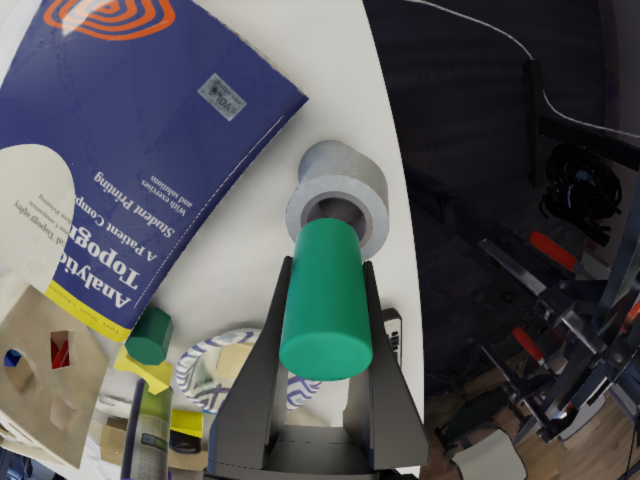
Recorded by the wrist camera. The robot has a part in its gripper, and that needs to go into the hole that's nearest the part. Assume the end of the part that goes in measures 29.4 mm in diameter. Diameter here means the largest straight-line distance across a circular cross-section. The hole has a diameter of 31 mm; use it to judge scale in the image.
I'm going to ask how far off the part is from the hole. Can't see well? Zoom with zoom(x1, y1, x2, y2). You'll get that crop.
zoom(180, 160, 450, 430)
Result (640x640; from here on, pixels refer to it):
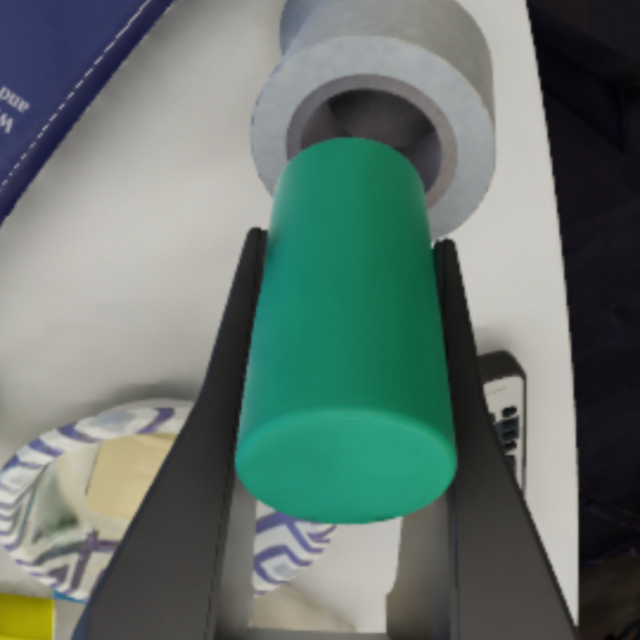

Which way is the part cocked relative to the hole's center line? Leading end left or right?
left
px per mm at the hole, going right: 4.7
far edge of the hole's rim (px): [354, 210]
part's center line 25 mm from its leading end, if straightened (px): [324, 283]
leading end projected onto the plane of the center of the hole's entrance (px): [363, 153]
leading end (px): [349, 199]
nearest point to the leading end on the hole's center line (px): [357, 200]
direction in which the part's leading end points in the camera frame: [0.02, -0.57, 0.82]
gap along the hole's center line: 18.0 mm
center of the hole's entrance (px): [370, 154]
